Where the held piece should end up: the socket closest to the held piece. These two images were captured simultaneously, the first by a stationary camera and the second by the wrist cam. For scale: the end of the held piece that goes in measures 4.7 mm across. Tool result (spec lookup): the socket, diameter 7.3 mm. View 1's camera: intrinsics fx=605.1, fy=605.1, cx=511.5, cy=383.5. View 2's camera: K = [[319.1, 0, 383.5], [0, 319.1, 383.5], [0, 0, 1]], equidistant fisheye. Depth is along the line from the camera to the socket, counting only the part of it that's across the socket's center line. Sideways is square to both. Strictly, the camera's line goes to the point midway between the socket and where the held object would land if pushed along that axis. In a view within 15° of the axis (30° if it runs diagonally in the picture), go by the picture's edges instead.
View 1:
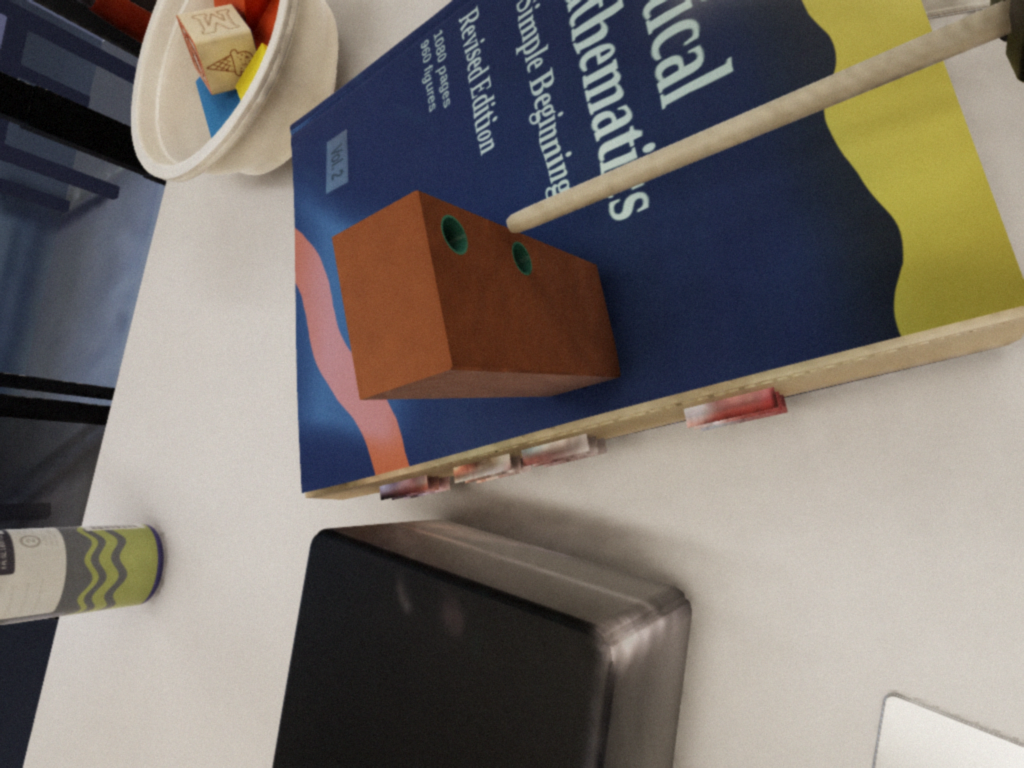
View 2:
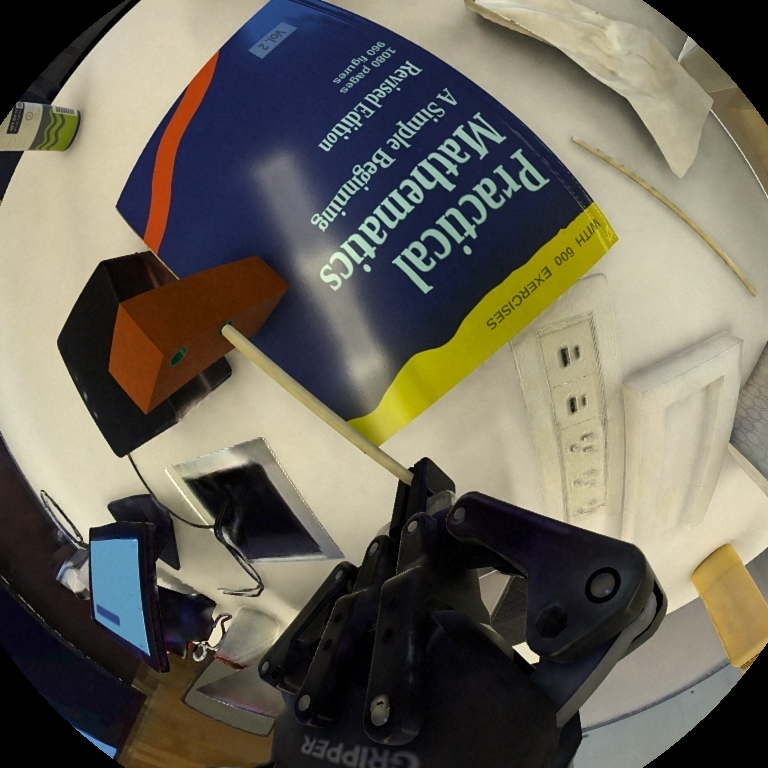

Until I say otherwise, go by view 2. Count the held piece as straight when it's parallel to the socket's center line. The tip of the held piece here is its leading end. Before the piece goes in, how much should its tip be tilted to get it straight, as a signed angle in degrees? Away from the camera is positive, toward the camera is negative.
+3°
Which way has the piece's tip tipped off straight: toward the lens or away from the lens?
Toward the lens, by 3°.
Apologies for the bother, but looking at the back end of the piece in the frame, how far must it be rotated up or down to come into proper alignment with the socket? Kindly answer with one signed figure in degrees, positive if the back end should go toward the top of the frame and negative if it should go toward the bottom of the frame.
-3°
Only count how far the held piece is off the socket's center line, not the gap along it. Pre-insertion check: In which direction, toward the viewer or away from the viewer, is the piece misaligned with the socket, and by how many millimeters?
Toward the viewer, 8.7 mm
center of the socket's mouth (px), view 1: (522, 258)
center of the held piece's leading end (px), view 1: (510, 225)
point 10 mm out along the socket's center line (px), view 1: (558, 243)
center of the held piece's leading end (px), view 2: (224, 327)
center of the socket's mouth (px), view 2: (225, 327)
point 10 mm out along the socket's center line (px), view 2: (242, 345)
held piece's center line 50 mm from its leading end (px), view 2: (329, 416)
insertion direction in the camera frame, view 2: [-0.71, -0.67, -0.20]
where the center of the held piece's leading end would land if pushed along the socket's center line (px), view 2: (220, 323)
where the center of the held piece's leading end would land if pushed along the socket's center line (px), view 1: (502, 229)
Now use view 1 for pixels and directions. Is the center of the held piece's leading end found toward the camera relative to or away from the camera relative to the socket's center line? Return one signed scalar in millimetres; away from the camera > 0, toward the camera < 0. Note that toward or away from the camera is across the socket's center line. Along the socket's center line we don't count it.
-3.8
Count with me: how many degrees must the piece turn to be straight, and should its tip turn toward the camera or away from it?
4 degrees, away from the camera.
